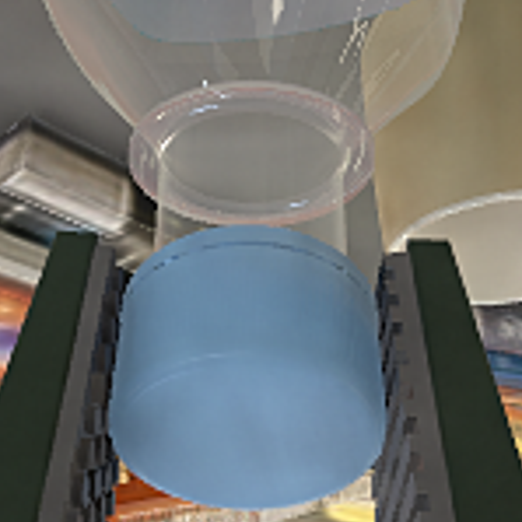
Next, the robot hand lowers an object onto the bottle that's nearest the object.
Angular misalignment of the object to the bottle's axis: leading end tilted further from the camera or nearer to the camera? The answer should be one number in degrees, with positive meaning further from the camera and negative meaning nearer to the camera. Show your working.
If it were straight, the object would be seen about 67° from end-on
It's seen about 48° from end-on
Its tail end leans 67 - 48 = 19° nearer to the camera, so its leading end points further from the camera
Answer: 19

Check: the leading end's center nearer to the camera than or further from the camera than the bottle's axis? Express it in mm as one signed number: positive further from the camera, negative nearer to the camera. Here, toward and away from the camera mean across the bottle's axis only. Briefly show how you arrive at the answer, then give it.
Leading end at (248, 318), bottle at (251, 168)
Gap along the axis ≈ 23.2 mm
Pushed straight on, it lands at (251, 160)
Its miss has a component of 8.9 px nearer to the camera
Scale that way ≈ 4.15 px/mm
Offset = 8.9 / 4.15 = 2.1 mm
Answer: -2.1
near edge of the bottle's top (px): (252, 88)
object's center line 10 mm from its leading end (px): (247, 381)
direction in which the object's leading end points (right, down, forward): [0.03, -0.76, 0.65]
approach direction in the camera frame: [0.02, -0.93, 0.37]
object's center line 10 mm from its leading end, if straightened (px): (247, 395)
